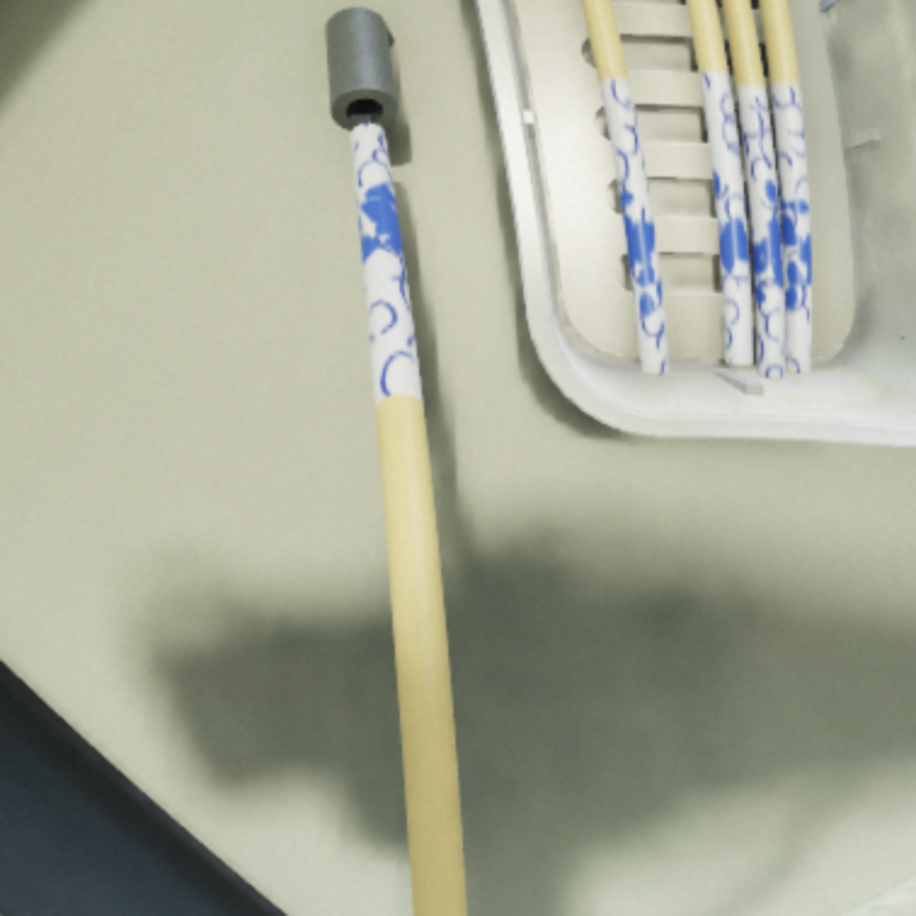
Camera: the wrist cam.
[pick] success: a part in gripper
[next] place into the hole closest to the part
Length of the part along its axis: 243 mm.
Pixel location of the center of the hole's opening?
(364, 111)

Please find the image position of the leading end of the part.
(367, 134)

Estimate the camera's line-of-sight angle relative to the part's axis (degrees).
33

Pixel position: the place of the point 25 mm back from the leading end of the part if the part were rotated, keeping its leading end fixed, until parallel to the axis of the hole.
(375, 217)

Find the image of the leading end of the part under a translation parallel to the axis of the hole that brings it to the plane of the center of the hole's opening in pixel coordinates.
(365, 109)

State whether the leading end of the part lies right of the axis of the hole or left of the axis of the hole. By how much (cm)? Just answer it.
0.0 cm

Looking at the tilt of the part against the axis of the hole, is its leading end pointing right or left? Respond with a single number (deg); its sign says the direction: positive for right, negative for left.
-1

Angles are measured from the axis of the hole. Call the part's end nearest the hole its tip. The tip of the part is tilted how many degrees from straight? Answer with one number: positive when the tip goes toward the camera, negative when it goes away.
-9°
